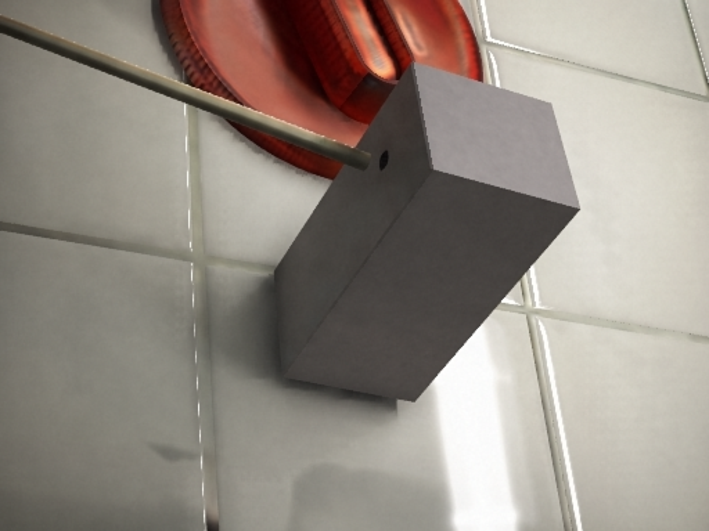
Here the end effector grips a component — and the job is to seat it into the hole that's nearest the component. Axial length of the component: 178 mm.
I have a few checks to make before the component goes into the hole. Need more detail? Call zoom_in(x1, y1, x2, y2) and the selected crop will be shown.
zoom_in(240, 90, 400, 250)
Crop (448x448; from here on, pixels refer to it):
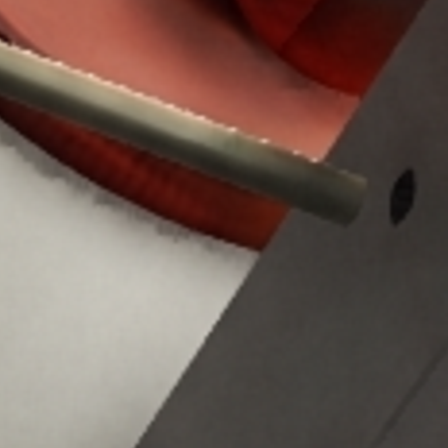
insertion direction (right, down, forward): [0.90, 0.21, 0.39]
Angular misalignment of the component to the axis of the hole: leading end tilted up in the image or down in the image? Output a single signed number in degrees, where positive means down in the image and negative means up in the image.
6
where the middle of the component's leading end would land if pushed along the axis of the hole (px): (389, 211)
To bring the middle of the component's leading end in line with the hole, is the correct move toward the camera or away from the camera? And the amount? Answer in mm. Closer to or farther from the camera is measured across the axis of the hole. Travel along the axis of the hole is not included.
toward, 2.1 mm
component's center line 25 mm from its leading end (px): (106, 108)
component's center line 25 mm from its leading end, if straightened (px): (103, 135)
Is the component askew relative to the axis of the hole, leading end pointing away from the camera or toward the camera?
toward
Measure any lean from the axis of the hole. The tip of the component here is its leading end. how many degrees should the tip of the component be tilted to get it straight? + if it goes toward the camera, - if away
-4°
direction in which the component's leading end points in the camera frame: [0.89, 0.31, 0.34]
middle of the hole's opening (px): (402, 196)
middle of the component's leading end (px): (354, 202)
